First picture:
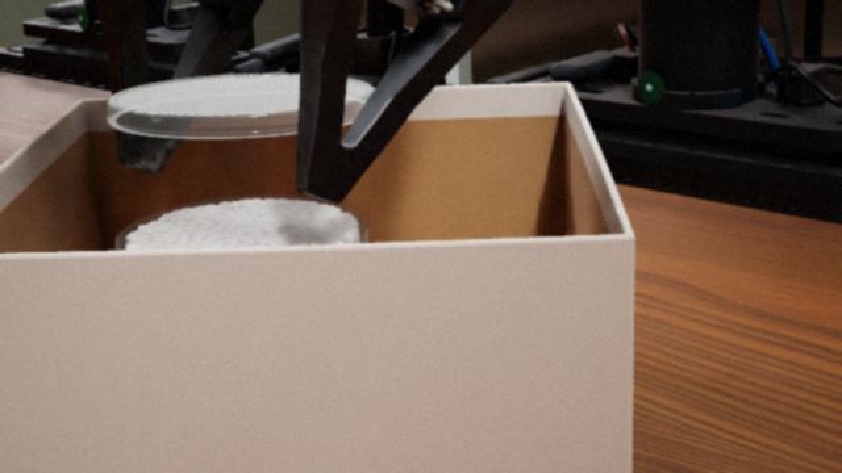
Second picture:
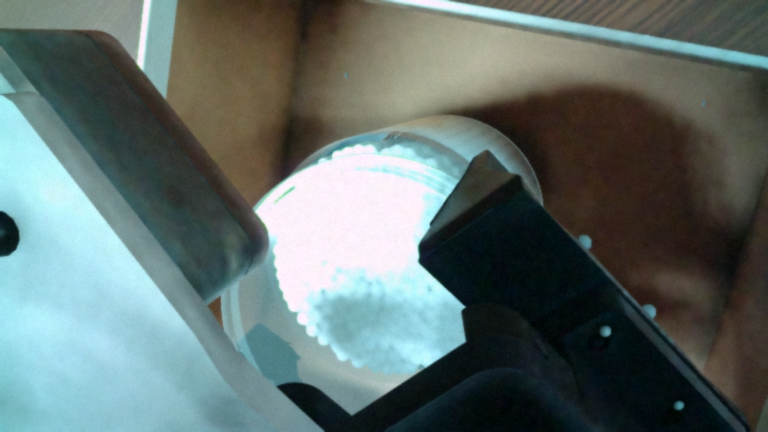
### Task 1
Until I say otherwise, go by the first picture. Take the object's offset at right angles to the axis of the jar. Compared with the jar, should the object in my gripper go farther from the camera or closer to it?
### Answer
It should go closer to the camera.

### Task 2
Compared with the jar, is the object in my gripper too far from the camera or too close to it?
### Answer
It's too far from the camera.

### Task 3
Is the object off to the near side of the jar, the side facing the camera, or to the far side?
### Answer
far

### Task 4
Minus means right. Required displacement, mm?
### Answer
3 mm

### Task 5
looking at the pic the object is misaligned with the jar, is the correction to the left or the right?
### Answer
to the left

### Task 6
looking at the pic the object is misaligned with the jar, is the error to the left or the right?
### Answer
to the right

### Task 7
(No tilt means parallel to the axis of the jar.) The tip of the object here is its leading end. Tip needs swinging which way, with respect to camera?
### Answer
Away from the camera.
